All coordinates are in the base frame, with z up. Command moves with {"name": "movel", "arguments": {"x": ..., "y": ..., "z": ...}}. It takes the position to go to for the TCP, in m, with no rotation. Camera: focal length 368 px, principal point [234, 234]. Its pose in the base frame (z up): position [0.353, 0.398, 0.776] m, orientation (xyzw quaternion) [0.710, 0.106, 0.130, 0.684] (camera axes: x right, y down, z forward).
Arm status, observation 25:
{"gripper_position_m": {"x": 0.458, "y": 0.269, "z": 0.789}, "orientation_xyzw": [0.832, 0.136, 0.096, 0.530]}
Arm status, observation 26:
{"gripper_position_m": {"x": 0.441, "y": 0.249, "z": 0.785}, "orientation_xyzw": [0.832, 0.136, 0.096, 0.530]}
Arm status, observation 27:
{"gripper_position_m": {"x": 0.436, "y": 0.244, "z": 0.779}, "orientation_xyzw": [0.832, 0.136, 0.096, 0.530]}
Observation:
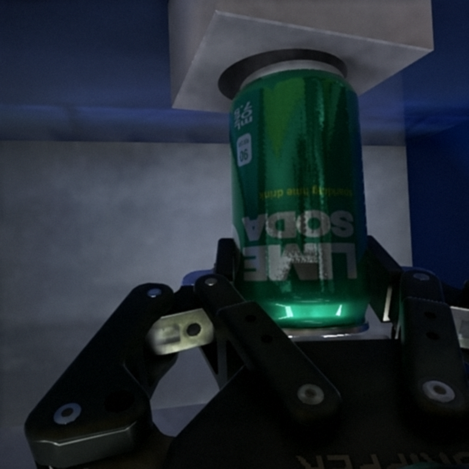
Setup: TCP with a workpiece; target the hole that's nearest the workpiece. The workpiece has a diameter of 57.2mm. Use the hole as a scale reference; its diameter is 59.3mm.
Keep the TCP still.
{"name": "movel", "arguments": {"x": 0.436, "y": 0.244, "z": 0.779}}
